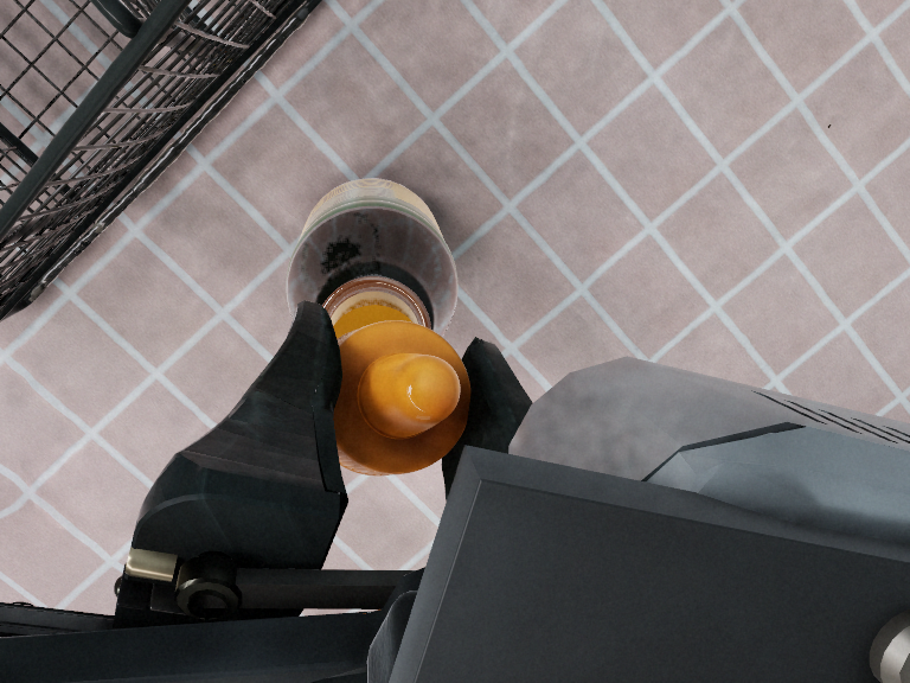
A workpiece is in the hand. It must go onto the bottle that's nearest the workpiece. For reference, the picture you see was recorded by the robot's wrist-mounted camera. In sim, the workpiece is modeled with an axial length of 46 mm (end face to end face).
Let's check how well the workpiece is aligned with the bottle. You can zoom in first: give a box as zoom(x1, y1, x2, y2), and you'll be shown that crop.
zoom(150, 210, 590, 650)
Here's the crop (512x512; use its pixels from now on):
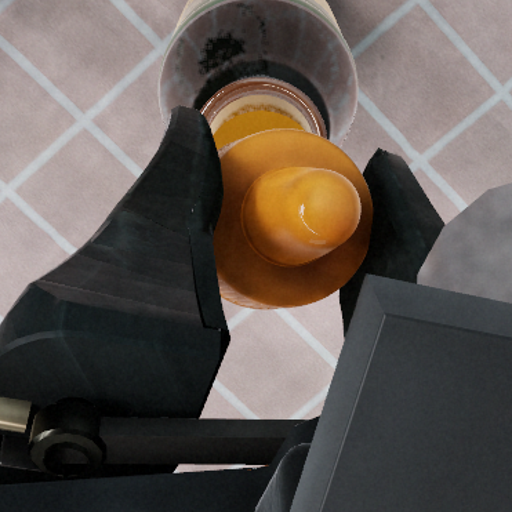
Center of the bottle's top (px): (260, 167)
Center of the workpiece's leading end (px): (266, 222)
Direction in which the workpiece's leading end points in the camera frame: [-0.27, 0.11, 0.96]
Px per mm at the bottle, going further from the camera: 4.4
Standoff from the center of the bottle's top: 39.5 mm
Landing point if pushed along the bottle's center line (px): (263, 159)
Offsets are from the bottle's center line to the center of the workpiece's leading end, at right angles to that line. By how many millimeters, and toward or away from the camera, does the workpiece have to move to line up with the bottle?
1.7 mm away from the camera.
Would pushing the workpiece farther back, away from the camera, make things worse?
No
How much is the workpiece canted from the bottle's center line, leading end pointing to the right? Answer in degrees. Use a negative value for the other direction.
-10.9
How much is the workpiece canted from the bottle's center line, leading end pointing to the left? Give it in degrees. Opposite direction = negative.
10.9
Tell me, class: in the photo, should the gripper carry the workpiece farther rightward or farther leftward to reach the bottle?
It should carry it farther leftward.
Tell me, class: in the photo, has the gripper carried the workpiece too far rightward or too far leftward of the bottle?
It has carried it too far rightward.
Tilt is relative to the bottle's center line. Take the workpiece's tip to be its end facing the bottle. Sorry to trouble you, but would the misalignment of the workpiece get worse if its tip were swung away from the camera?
Yes
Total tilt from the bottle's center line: 24.8 deg
